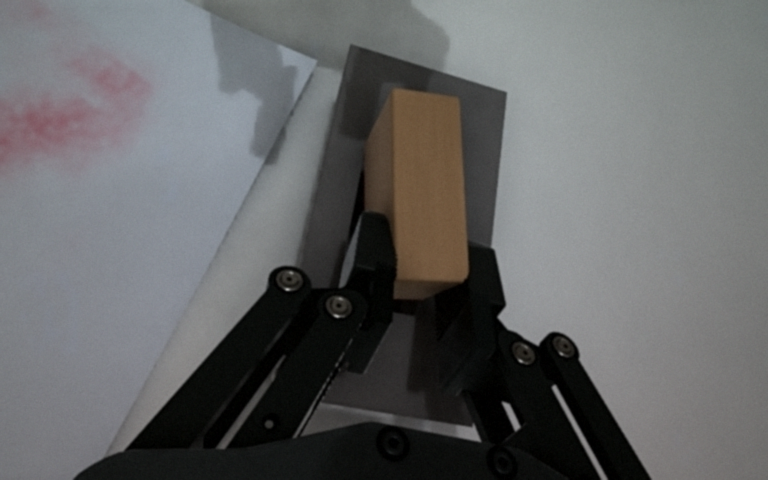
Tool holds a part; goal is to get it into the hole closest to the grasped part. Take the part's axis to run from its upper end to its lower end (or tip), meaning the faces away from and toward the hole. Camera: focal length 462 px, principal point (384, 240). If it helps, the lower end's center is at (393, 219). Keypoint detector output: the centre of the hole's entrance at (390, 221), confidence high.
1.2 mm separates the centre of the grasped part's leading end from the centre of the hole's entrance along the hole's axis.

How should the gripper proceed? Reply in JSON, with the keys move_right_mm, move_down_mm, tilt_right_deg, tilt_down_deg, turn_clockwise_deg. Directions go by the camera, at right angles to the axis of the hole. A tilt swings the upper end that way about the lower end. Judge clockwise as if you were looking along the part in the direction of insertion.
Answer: {"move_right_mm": -0.5, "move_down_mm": 0.3, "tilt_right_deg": -1, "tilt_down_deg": 0, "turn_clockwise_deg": 10}
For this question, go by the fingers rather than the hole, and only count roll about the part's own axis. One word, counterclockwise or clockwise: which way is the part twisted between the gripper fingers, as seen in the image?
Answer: counterclockwise
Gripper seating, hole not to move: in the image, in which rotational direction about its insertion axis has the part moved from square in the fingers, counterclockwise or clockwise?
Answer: Counterclockwise
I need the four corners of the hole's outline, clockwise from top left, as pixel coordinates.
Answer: (368, 133), (439, 152), (414, 316), (334, 300)
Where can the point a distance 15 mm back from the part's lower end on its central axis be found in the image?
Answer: (409, 202)
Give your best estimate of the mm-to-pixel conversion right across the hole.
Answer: 3.4
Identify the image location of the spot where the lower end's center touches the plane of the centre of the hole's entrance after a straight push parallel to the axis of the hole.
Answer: (392, 220)
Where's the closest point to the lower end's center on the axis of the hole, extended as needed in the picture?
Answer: (391, 220)
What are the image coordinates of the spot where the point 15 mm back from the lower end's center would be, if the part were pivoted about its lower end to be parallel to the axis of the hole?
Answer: (408, 201)
